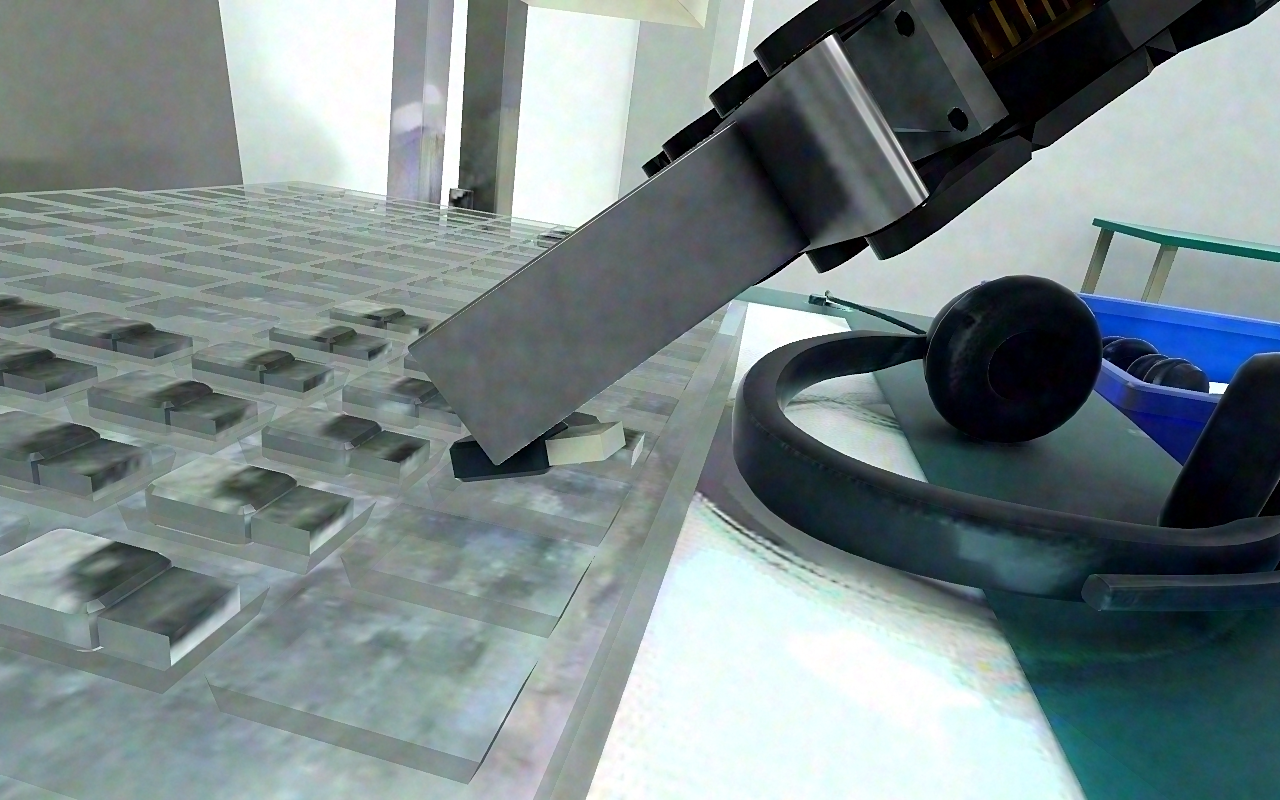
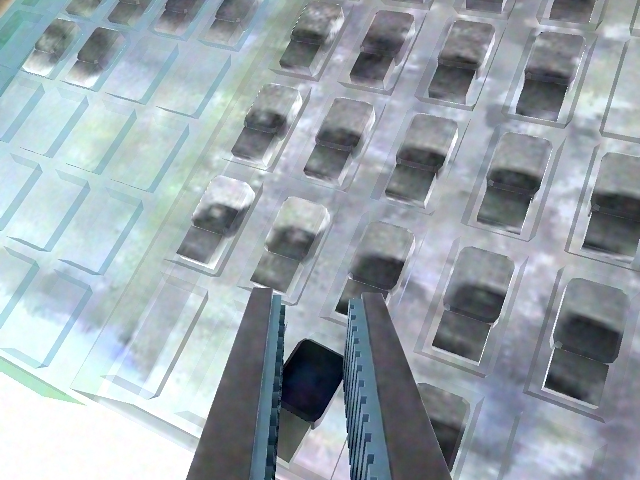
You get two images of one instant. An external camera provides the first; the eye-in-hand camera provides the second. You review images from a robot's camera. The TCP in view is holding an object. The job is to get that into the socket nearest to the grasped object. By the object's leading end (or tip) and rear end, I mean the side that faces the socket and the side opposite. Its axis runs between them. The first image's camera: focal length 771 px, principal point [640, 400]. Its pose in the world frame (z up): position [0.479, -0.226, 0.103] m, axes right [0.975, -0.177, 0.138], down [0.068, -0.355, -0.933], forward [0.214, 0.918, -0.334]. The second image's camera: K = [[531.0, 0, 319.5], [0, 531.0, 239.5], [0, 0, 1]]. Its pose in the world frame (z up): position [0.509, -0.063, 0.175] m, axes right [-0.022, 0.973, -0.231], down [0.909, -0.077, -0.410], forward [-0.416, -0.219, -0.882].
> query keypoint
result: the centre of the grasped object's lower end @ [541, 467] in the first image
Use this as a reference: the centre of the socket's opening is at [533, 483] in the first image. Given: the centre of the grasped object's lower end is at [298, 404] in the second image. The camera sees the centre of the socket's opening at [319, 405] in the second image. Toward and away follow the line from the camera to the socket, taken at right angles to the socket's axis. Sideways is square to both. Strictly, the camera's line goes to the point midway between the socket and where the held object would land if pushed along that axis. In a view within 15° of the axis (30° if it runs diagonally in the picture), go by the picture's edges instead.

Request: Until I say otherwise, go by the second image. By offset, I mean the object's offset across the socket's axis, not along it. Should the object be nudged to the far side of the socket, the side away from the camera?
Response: No
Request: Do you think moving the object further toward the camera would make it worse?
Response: No
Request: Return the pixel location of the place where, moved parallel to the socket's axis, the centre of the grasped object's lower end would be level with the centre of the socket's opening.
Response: [303, 407]
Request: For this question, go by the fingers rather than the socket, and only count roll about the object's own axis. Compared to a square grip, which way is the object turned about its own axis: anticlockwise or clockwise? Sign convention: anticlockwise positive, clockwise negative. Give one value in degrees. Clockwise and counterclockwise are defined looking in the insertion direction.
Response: -29
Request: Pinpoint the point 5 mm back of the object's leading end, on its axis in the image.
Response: [298, 396]
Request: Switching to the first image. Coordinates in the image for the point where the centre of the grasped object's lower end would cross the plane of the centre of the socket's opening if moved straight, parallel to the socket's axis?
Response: [538, 493]
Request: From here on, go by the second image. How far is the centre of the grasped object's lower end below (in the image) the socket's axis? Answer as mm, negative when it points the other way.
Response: +2
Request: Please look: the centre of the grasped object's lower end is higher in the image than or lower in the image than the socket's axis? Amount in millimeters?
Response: Lower, 2 mm
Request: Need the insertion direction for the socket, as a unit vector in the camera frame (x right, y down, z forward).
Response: [0.23, 0.41, 0.88]
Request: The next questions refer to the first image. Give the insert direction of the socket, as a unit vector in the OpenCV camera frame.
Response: [-0.14, 0.93, 0.33]
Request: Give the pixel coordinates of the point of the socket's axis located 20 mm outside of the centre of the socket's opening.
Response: [544, 382]
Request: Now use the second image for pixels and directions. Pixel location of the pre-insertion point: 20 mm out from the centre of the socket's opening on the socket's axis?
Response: [298, 392]
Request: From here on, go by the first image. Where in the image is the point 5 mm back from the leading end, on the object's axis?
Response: [536, 440]
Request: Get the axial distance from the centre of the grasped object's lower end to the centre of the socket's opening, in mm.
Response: 5 mm
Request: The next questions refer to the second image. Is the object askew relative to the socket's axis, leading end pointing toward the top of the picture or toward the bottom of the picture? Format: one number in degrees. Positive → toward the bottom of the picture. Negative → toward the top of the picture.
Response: +20
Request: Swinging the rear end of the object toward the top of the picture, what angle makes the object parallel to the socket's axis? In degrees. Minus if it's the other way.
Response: -20
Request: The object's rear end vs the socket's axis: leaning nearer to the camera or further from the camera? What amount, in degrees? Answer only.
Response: Nearer, 8°
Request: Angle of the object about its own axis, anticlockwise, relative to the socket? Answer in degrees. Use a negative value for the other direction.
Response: -4
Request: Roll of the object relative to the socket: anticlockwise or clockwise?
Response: Clockwise
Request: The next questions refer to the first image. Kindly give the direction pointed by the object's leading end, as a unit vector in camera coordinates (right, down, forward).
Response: [0.16, 0.98, 0.12]
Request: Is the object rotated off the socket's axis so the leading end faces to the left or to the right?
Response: Right
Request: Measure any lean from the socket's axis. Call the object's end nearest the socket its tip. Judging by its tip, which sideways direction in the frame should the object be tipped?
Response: Left
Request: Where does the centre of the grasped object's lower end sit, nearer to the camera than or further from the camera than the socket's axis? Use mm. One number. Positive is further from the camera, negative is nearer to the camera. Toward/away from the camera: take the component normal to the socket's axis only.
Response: -4
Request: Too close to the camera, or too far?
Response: Too close.
